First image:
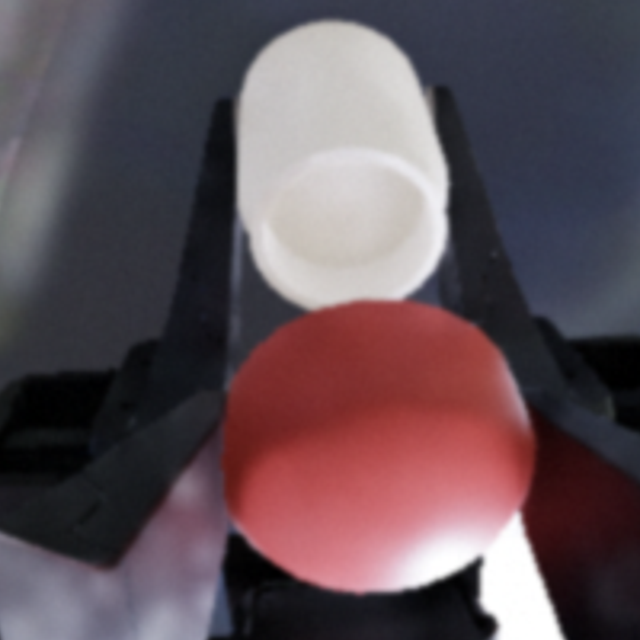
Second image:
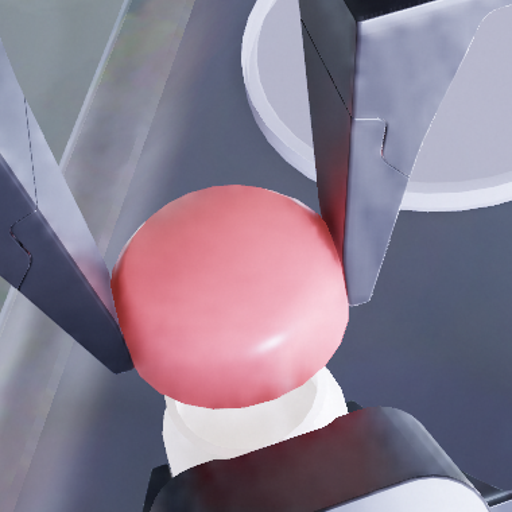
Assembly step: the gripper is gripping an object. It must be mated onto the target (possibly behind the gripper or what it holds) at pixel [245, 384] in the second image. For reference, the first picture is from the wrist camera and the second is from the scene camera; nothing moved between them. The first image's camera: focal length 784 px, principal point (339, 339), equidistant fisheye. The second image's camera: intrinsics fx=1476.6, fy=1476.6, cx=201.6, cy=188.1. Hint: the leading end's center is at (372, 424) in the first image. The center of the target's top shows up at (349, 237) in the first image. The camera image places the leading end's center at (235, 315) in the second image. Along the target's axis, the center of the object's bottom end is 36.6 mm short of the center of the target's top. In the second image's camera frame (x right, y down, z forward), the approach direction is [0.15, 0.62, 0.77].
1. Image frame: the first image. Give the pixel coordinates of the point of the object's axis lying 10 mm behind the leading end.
(378, 473)
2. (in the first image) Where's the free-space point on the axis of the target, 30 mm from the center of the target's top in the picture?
(364, 352)
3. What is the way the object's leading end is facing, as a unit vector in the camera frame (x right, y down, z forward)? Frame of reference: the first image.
[-0.06, -0.57, 0.82]
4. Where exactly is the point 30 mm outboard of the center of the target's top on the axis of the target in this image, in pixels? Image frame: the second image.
(225, 303)
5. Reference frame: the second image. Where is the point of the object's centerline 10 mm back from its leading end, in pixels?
(226, 280)
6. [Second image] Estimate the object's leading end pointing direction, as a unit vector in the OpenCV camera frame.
[0.18, 0.69, 0.71]
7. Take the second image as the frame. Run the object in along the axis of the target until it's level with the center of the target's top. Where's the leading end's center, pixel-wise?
(258, 415)
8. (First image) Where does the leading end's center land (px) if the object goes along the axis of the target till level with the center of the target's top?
(352, 273)
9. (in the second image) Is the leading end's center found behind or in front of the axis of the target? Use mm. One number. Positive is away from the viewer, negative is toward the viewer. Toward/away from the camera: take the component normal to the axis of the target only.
-7.7
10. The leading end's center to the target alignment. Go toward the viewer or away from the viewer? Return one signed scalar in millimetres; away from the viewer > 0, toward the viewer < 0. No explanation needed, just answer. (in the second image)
7.7
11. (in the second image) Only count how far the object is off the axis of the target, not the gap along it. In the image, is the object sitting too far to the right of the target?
Yes
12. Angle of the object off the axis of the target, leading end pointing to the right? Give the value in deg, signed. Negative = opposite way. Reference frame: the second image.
1
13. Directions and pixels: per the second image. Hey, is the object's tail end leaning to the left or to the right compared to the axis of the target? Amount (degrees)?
Left, 1 degree
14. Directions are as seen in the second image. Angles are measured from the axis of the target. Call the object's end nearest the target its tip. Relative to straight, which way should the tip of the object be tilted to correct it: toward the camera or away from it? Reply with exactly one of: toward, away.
away
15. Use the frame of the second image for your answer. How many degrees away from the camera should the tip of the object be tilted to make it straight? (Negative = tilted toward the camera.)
5°
